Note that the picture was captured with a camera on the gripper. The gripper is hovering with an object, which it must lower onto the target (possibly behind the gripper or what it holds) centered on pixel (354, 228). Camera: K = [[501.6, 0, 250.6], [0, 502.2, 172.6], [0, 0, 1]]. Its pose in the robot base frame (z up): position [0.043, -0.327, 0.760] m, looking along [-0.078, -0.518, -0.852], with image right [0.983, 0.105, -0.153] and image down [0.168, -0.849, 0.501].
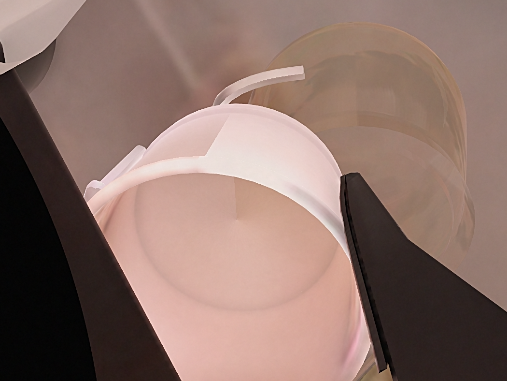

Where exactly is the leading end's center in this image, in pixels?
(240, 206)

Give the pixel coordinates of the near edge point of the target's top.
(374, 126)

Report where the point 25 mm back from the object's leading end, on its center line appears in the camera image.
(228, 247)

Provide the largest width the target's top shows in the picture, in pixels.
232

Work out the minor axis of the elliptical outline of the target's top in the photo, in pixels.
184

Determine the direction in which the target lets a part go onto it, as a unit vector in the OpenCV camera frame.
[0.15, -0.50, 0.85]

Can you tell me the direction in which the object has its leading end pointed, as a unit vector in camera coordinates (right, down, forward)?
[0.10, -0.35, 0.93]

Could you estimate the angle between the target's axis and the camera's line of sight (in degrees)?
36

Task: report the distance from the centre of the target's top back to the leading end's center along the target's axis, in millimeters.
10.2

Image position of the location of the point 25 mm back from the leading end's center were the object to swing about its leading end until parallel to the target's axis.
(224, 260)

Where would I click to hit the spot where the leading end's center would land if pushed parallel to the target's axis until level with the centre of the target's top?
(246, 188)

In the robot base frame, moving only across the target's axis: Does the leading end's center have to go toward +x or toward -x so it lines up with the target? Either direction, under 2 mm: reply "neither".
+x

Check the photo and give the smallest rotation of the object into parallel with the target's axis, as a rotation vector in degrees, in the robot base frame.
[10, -2, 0]

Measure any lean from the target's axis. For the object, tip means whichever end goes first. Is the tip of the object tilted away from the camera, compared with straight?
Yes

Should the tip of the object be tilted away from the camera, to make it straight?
No

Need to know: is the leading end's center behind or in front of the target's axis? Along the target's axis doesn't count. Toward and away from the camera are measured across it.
in front

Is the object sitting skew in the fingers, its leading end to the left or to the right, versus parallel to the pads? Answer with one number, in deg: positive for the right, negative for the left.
-1

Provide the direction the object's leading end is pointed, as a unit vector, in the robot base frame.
[-0.03, -0.17, -0.98]
